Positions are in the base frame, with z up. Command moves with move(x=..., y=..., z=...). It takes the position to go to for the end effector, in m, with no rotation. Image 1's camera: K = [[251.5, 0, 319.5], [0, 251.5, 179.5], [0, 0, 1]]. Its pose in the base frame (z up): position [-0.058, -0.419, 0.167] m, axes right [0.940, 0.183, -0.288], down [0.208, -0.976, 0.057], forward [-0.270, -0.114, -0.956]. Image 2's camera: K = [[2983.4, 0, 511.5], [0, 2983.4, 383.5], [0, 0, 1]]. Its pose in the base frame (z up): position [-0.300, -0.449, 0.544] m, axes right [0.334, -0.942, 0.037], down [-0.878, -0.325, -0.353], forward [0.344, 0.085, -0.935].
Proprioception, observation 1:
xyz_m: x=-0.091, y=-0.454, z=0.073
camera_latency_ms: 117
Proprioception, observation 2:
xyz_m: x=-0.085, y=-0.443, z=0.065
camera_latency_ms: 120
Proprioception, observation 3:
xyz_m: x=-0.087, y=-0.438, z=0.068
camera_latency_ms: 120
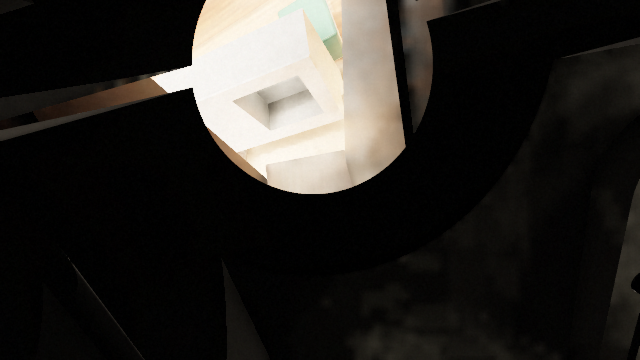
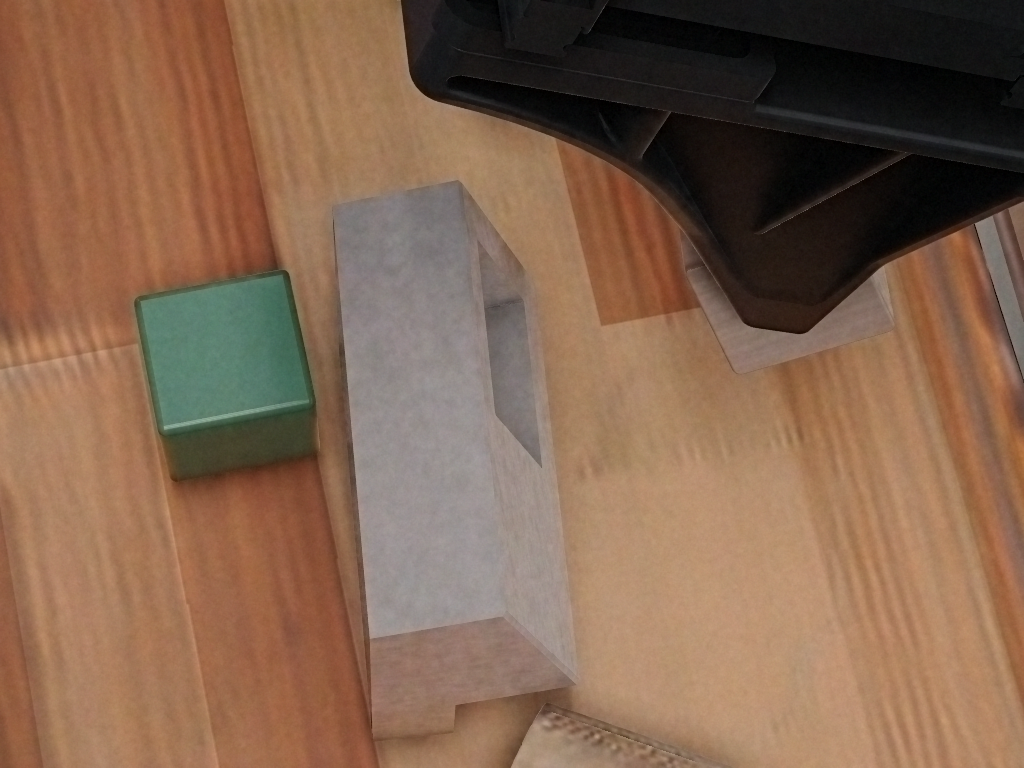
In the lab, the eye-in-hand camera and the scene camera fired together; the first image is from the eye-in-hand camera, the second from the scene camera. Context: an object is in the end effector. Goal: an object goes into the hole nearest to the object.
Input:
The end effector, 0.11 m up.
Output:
move(x=-0.087, y=-0.438, z=0.178)
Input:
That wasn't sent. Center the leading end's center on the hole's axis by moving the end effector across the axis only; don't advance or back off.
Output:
move(x=-0.095, y=-0.443, z=0.066)
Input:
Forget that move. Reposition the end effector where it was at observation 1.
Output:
move(x=-0.091, y=-0.454, z=0.073)
